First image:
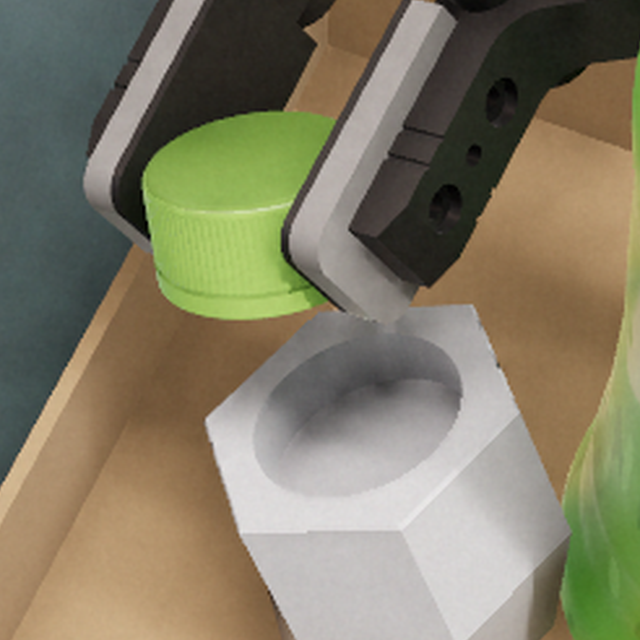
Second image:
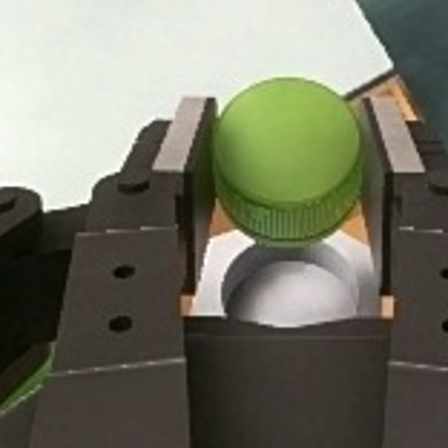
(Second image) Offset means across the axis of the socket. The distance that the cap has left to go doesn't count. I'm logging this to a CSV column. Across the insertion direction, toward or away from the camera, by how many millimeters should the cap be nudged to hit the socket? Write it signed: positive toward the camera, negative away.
1.9
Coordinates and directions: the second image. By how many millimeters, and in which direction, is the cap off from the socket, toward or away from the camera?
1.9 mm away from the camera
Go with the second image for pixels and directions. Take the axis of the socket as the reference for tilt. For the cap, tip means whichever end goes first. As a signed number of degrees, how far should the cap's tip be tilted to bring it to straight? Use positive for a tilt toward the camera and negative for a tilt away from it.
+17°
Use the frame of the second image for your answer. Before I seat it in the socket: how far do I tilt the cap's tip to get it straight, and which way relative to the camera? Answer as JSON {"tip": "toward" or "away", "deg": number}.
{"tip": "toward", "deg": 17}
